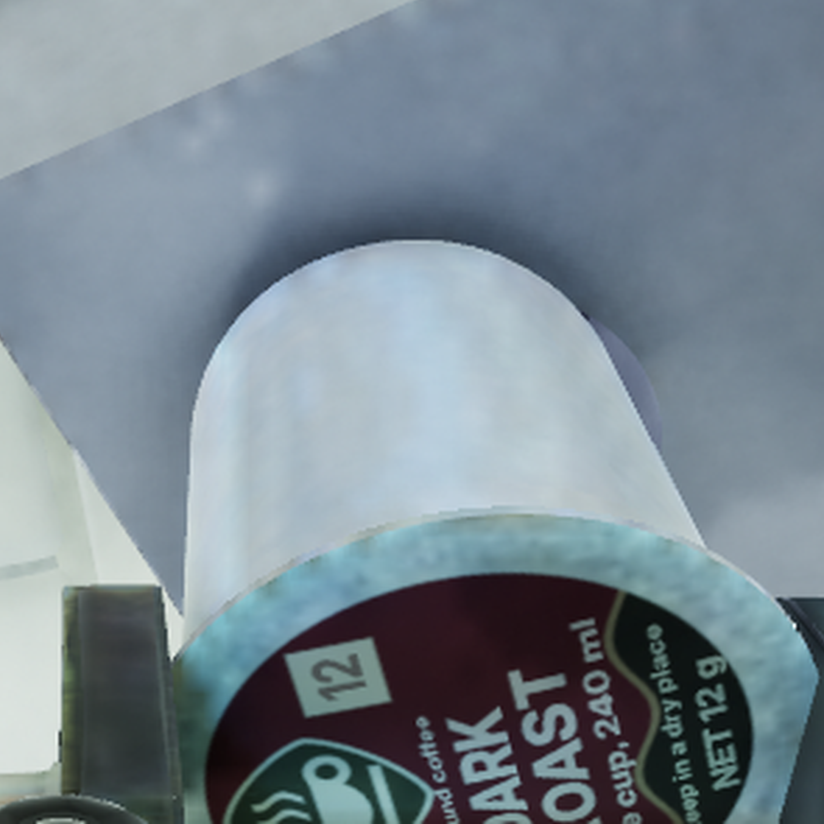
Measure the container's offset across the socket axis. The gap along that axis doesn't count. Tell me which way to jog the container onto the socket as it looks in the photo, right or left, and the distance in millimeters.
Right, 2.0 millimeters

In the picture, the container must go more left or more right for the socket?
More right

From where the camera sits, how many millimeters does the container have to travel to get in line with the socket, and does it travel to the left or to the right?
2.0 mm, to the right

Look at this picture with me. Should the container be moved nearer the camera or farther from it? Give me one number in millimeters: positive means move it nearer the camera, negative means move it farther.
-11.2 mm
